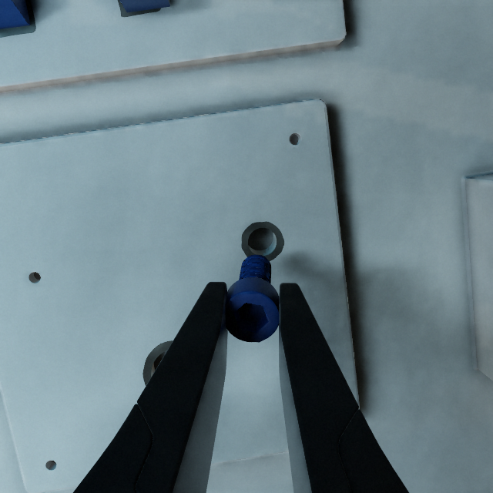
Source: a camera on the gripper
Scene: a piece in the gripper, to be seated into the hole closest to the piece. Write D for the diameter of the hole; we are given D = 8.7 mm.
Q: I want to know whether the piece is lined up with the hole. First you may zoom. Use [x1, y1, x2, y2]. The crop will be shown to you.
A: [180, 190, 320, 330]
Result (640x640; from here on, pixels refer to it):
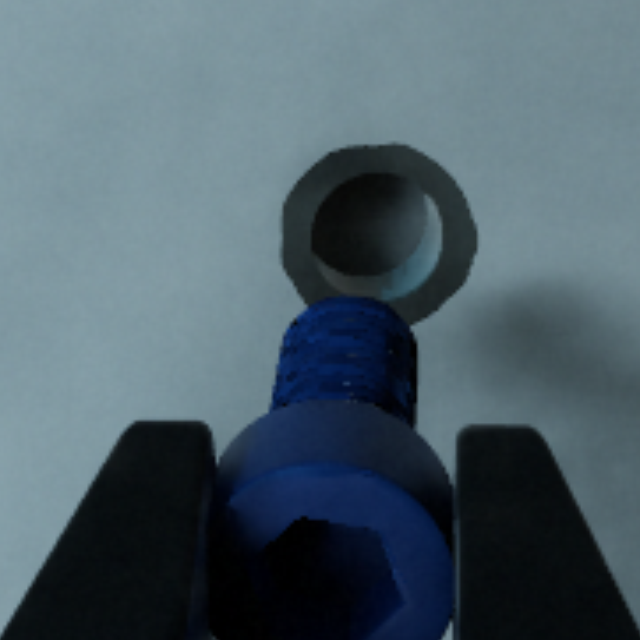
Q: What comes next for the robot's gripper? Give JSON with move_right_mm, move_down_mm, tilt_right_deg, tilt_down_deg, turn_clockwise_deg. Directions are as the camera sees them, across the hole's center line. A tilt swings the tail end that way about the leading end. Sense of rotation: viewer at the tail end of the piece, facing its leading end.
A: {"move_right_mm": 3.2, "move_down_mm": -4.1, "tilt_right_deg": 7, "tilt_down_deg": -10, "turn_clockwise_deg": 0}
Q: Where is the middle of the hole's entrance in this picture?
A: (377, 238)
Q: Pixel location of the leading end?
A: (349, 356)
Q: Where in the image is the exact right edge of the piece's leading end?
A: (419, 358)
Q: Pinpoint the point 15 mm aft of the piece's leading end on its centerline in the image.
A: (338, 463)
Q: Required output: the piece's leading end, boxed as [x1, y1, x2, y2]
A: [280, 291, 417, 419]
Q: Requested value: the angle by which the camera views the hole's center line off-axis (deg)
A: 11
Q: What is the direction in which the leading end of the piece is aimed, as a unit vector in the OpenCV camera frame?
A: [0.06, -0.34, 0.94]
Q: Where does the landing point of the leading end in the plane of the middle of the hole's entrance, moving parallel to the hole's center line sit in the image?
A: (328, 300)
